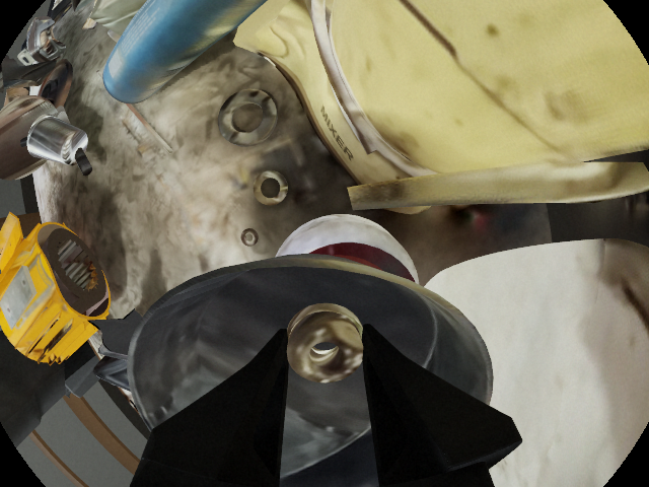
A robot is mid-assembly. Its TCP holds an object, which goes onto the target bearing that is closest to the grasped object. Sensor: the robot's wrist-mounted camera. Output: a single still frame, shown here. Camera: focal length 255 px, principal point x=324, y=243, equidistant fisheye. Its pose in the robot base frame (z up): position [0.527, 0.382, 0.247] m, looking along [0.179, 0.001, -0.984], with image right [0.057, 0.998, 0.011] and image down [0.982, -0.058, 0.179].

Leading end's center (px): x=324, y=342
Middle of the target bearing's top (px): x=325, y=348
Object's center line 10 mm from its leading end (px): x=325, y=355
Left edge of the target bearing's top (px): x=283, y=348
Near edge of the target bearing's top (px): x=324, y=311
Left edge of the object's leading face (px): x=288, y=343
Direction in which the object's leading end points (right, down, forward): [-0.02, -0.19, 0.98]
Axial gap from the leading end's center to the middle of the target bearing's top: 0.5 mm
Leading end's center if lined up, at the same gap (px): x=325, y=349

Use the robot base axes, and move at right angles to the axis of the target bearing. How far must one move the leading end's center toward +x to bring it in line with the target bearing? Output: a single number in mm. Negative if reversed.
3.7

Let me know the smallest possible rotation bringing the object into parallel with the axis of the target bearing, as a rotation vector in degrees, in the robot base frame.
[0, -1, 0]

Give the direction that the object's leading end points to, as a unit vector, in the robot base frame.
[-0.01, -0.01, -1.00]

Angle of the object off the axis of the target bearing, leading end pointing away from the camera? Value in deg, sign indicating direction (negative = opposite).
-0.8

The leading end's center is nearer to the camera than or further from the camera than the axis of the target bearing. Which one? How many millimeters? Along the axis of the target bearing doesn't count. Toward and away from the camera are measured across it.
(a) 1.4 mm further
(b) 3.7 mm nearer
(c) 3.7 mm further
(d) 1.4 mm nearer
b

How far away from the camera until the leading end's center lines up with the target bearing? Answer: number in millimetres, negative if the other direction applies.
3.7
